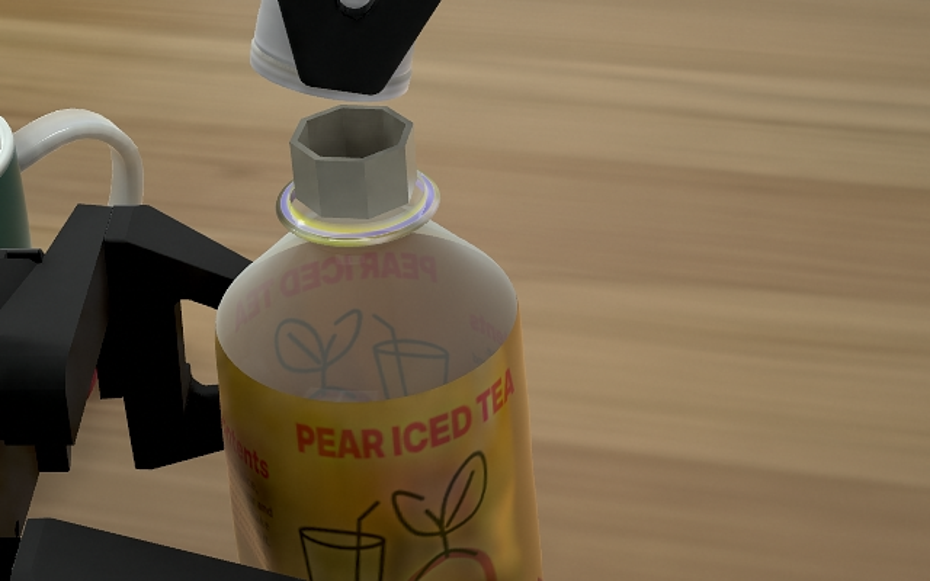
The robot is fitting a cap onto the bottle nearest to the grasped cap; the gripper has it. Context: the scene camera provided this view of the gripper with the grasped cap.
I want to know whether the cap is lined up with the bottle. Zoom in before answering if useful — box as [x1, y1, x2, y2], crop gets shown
[200, 0, 490, 290]
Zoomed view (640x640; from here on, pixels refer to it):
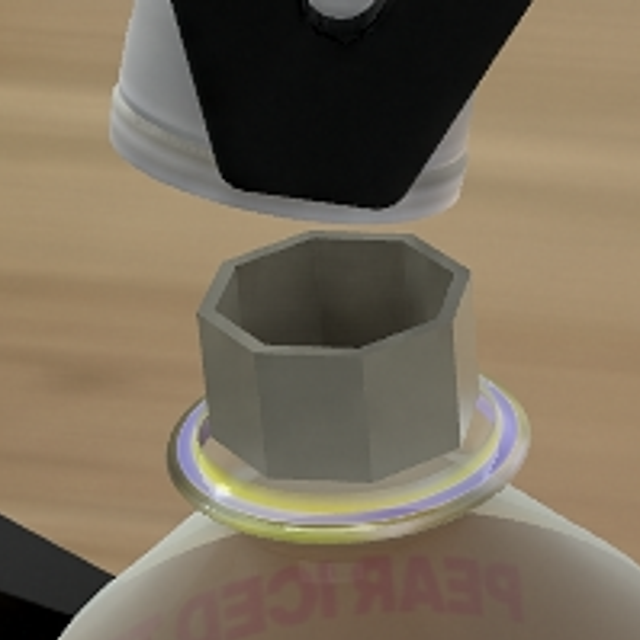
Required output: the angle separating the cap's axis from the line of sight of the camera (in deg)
72.0
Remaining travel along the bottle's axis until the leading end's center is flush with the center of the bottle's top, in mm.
13 mm
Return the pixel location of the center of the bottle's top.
[335, 291]
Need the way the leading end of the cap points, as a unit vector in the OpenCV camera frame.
[-0.19, 0.89, 0.41]
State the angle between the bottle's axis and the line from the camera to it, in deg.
61.9
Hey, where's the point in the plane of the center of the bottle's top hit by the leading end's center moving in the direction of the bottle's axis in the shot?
[298, 296]
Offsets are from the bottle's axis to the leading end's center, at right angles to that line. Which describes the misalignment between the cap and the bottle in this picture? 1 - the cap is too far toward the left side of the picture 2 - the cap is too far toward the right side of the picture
1
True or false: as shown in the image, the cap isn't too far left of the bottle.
False
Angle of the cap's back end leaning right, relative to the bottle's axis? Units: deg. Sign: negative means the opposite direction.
14.1
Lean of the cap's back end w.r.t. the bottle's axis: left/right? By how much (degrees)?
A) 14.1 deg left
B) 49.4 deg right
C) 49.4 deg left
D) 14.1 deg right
D
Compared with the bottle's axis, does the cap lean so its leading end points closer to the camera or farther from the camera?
closer
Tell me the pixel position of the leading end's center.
[285, 160]
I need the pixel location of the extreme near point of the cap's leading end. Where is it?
[296, 220]
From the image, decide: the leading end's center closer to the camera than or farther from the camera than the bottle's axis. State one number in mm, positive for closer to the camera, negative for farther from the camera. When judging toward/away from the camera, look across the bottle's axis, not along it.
0
